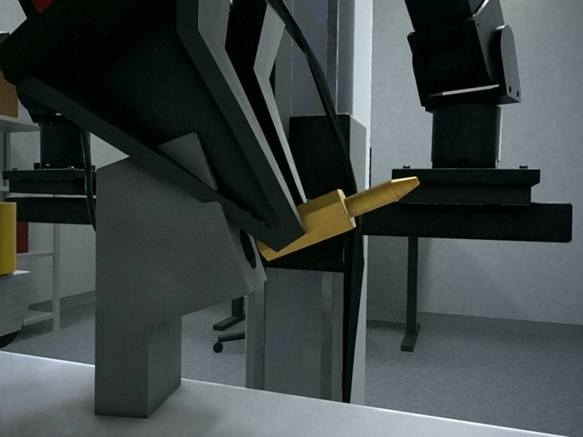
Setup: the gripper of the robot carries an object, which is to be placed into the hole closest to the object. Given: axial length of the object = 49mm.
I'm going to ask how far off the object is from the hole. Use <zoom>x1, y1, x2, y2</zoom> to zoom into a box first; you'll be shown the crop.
<zoom>200, 110, 420, 330</zoom>
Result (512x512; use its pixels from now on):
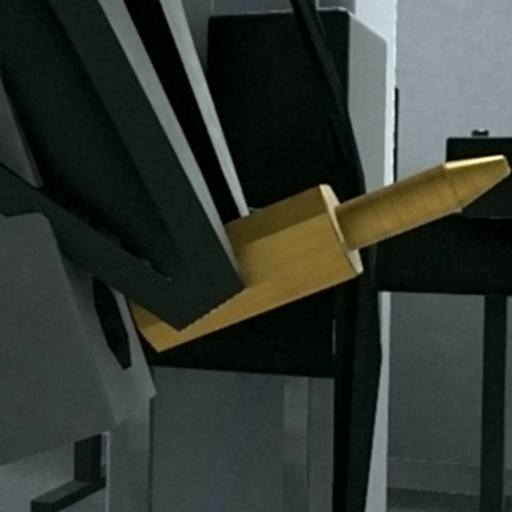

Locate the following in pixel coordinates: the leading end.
x=145, y=307

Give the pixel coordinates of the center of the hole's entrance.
x=112, y=321

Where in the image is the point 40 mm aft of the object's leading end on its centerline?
x=434, y=192

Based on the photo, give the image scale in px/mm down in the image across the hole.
7.5

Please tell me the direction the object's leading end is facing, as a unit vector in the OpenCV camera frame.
[-0.90, 0.36, 0.26]

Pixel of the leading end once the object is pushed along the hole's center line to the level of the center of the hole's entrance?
x=108, y=319

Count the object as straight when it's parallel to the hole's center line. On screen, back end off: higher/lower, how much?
Higher, 3°

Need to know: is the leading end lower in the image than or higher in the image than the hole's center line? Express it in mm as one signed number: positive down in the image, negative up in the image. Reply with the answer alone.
-0.4

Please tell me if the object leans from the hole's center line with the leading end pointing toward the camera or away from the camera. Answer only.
Away

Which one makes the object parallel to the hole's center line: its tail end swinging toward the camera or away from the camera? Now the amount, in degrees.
Away, 8°
